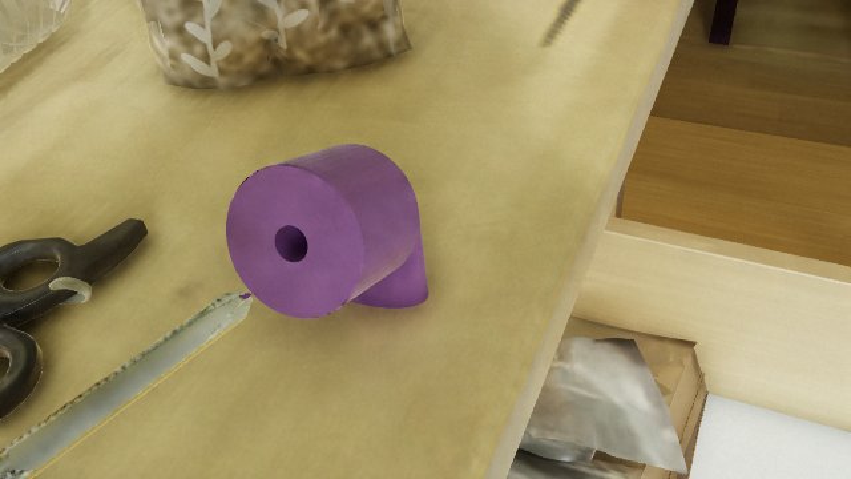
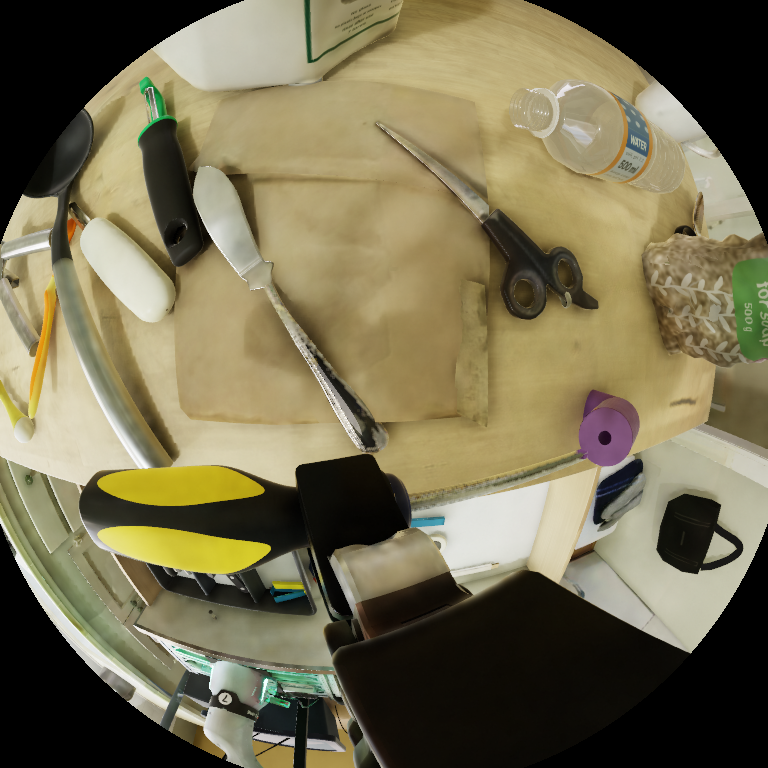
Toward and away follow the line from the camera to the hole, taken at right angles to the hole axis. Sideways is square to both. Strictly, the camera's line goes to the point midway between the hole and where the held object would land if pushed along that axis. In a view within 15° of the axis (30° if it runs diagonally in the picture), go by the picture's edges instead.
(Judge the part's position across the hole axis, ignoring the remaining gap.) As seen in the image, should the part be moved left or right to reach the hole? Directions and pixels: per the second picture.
Right
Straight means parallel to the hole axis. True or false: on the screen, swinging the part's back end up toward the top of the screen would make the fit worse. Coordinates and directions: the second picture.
True
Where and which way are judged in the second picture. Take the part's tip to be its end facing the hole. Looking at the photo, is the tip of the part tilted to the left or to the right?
To the right.
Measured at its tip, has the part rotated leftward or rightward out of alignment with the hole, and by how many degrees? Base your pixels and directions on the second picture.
Rightward, 13°
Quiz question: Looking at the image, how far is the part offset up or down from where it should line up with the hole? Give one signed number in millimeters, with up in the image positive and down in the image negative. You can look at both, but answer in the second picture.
-3.4 mm
